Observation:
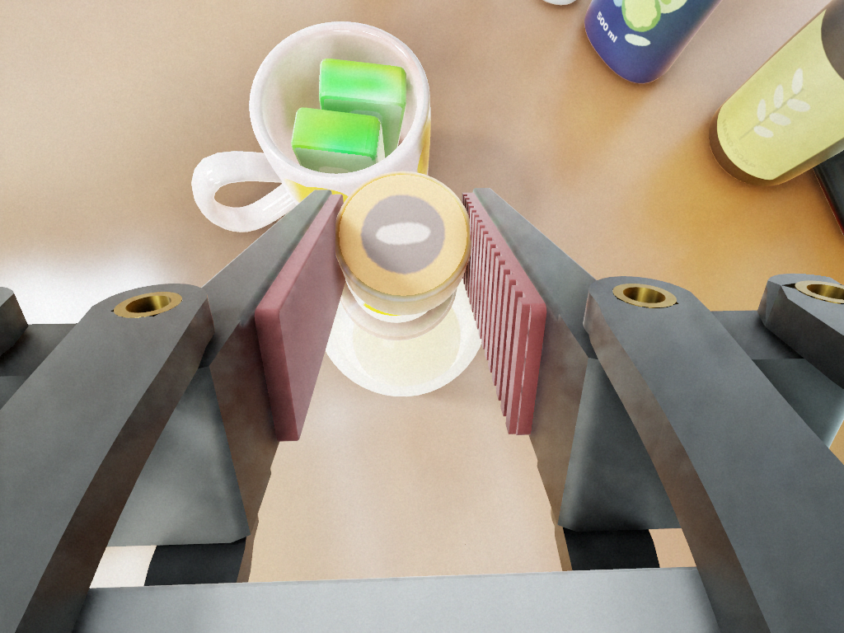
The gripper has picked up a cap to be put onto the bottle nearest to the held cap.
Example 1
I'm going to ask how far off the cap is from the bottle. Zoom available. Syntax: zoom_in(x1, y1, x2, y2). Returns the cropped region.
zoom_in(320, 150, 540, 370)
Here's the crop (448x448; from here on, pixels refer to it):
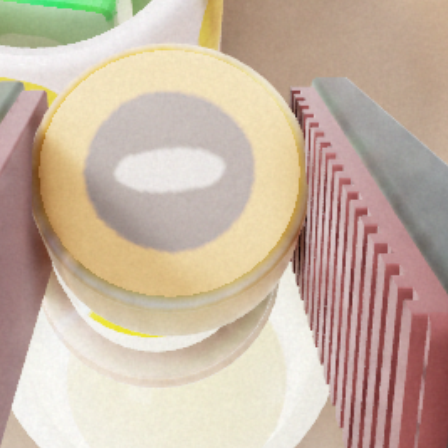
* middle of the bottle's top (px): x=156, y=257
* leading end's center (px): x=171, y=210
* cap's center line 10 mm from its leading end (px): x=170, y=181
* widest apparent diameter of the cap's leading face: 258 px
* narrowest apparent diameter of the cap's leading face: 244 px
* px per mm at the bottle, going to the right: 7.3
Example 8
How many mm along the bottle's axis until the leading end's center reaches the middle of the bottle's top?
Can't tell exactly from nearly end-on: probably 1 to 14 mm. A side view would help.
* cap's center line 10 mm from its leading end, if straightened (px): x=169, y=185
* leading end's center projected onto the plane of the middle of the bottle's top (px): x=173, y=233
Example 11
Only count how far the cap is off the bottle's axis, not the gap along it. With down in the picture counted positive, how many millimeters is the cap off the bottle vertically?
-3.3 mm
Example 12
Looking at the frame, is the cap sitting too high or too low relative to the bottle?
Too high
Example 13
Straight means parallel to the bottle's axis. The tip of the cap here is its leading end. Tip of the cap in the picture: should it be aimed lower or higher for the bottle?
higher
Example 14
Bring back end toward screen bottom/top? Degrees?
Toward screen bottom, 2°
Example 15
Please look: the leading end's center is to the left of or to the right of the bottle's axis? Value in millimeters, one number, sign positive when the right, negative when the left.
2.3
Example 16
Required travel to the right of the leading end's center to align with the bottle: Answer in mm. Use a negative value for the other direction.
-2.3
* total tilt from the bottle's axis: 3°
